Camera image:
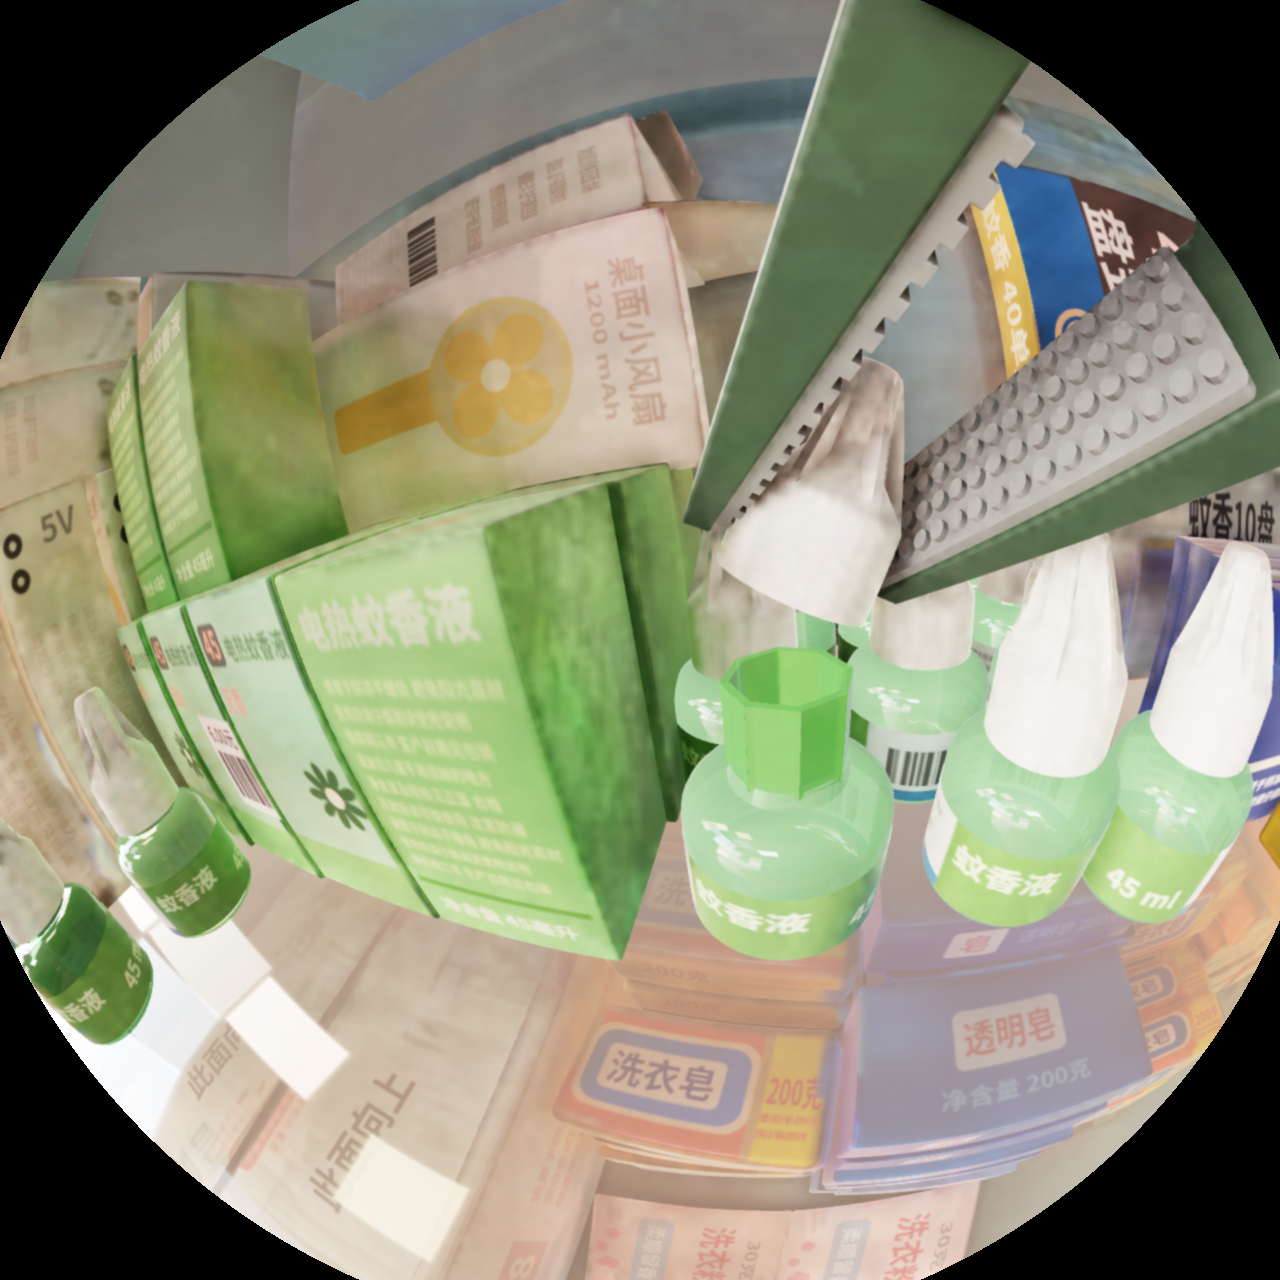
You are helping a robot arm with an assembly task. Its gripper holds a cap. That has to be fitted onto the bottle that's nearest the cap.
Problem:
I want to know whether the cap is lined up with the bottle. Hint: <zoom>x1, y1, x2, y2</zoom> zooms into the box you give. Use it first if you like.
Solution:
<zoom>350, 240, 940, 830</zoom>
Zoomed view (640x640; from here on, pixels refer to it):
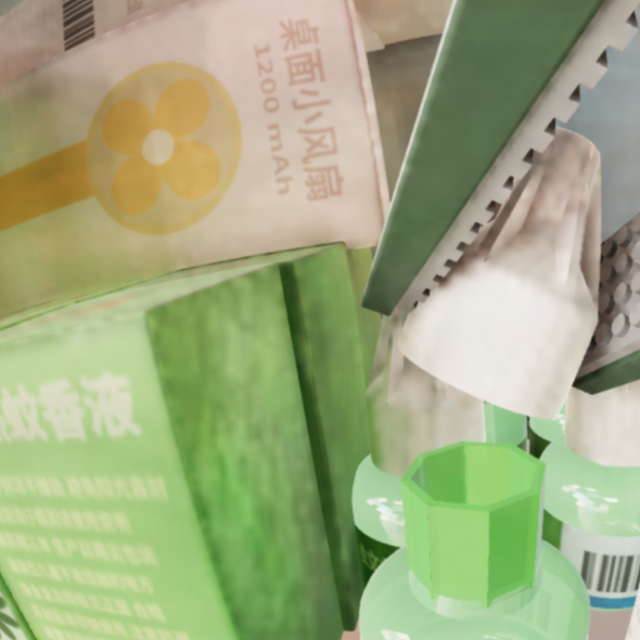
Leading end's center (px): (478, 377)
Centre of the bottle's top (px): (474, 472)
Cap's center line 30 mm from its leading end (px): (550, 193)
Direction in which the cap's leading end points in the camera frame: [-0.30, 0.86, 0.41]
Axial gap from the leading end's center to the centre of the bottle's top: 11.1 mm
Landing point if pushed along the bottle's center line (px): (481, 443)
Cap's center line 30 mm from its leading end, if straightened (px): (458, 176)

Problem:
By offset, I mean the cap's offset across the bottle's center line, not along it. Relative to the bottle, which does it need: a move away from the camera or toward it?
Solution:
toward

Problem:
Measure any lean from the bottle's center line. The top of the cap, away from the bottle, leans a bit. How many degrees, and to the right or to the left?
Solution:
26° to the right

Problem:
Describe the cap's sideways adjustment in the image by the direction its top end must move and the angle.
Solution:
Left, 26°

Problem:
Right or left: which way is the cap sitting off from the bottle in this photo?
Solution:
right
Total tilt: 27°
